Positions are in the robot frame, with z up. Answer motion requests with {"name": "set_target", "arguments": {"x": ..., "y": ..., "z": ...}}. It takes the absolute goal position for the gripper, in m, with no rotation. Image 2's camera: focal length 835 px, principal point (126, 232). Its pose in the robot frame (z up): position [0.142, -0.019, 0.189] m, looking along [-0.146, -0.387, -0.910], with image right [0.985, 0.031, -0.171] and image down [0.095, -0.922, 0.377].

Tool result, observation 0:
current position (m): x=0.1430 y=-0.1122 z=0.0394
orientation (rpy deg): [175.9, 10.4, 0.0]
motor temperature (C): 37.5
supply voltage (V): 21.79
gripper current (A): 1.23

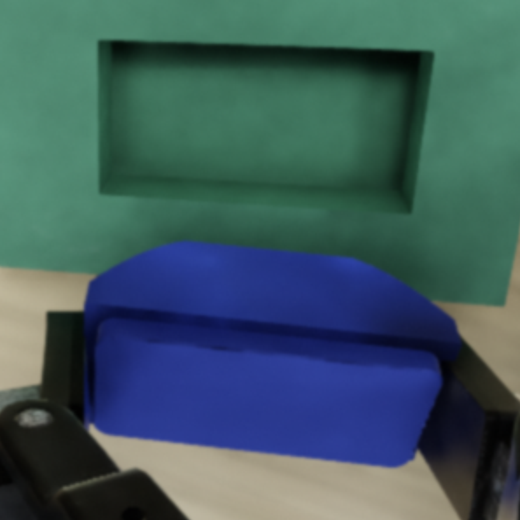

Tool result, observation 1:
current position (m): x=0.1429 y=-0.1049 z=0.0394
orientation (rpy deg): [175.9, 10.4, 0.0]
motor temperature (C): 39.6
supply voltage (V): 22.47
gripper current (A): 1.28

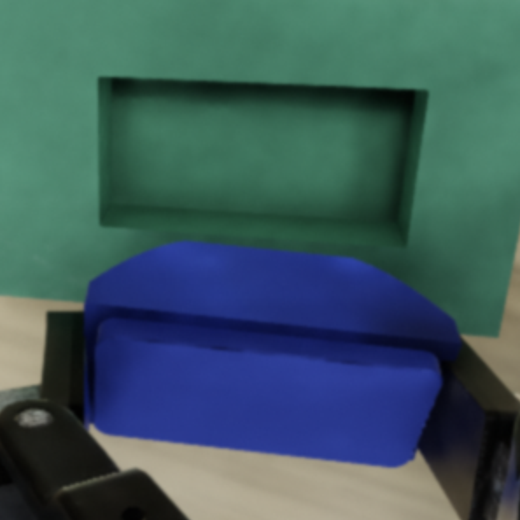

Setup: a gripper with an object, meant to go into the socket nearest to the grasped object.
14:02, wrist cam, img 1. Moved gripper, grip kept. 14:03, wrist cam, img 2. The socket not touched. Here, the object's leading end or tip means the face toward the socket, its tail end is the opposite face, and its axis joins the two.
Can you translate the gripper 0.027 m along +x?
{"name": "set_target", "arguments": {"x": 0.1699, "y": -0.1049, "z": 0.0394}}
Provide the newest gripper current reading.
1.28 A
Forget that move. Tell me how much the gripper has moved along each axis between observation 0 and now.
x=-0.0001 y=0.0073 z=0.0000
